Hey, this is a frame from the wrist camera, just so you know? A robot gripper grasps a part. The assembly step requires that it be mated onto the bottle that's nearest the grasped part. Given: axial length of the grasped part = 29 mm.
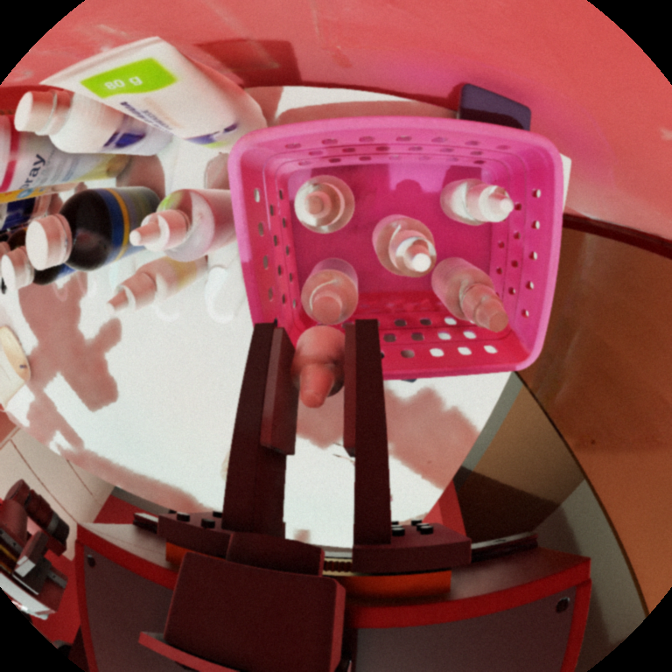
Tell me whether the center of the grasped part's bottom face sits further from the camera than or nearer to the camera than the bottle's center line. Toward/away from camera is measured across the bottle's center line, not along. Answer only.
further

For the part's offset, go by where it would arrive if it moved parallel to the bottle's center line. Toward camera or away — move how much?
2 mm toward the camera.

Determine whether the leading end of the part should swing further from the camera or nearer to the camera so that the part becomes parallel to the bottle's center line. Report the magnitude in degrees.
further, 1.2°
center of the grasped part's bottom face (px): (323, 349)
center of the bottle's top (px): (326, 310)
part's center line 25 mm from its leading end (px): (314, 391)
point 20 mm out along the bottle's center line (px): (321, 328)
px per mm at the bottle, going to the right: 2.1
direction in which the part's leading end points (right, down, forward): [0.08, -0.46, 0.88]
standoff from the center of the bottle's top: 34 mm
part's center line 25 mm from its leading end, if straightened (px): (315, 390)
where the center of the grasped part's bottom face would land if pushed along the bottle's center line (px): (330, 314)
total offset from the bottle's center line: 3 mm
